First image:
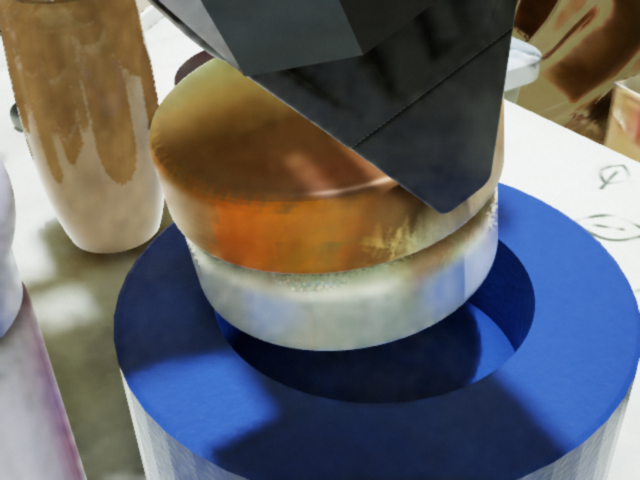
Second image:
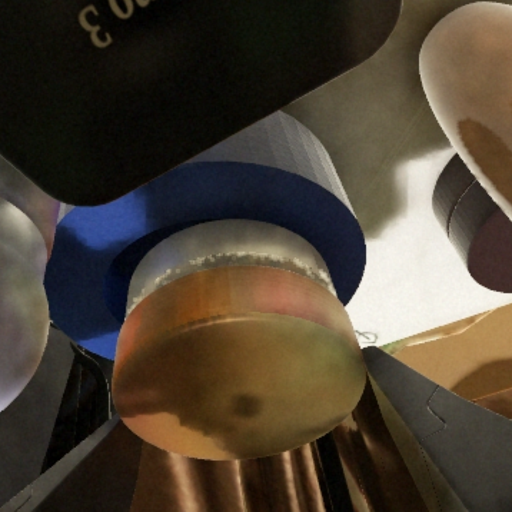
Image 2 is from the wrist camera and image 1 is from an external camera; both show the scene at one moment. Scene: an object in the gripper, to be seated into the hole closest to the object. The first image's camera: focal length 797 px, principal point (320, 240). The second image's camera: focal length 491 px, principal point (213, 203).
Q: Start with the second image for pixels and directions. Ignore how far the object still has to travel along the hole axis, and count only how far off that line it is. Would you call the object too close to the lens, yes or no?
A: Yes
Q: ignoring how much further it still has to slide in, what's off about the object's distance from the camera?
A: it's too close
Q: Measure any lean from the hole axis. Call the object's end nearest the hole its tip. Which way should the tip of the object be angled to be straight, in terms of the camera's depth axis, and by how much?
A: Toward the camera, 7.0°
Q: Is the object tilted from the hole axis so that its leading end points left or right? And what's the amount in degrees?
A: right, 2.0 degrees
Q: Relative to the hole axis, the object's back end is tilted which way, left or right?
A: left
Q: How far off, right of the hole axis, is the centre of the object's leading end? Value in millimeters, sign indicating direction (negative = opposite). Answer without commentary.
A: +8
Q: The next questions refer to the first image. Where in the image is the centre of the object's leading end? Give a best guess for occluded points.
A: (345, 243)
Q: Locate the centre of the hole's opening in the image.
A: (372, 285)
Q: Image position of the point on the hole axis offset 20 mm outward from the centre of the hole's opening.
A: (373, 211)
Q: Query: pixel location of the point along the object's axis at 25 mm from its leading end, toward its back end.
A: (331, 152)
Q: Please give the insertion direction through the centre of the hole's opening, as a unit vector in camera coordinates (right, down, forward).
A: [0.03, 0.82, 0.58]
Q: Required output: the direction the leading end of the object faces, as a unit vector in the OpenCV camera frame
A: [0.14, 0.77, 0.62]
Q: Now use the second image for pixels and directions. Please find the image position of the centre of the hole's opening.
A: (205, 290)
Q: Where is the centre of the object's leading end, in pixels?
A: (229, 295)
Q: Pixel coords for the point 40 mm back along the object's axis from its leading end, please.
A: (241, 403)
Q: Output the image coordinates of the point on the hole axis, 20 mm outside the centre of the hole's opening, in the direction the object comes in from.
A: (210, 339)
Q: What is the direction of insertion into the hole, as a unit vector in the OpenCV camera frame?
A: [-0.10, -0.68, 0.73]
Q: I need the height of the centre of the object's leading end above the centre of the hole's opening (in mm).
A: 7 mm
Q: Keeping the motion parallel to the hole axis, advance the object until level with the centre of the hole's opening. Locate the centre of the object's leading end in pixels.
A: (227, 280)
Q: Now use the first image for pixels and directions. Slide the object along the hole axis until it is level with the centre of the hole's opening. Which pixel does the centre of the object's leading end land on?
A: (346, 267)
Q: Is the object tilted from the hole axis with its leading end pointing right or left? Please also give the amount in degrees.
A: right, 6.3 degrees
